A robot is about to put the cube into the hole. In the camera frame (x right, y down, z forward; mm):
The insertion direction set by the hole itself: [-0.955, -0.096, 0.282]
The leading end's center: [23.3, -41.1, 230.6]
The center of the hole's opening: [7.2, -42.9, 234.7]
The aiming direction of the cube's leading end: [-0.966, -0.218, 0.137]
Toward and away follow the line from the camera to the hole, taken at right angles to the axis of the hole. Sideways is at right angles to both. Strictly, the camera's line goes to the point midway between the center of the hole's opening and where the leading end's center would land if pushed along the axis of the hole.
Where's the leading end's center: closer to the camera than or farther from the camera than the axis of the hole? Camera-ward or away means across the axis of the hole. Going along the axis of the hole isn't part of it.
farther

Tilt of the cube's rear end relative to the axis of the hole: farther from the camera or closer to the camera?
farther

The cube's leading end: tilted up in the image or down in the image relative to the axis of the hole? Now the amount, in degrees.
8° up

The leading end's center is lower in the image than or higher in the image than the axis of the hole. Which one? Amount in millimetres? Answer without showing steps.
0 mm
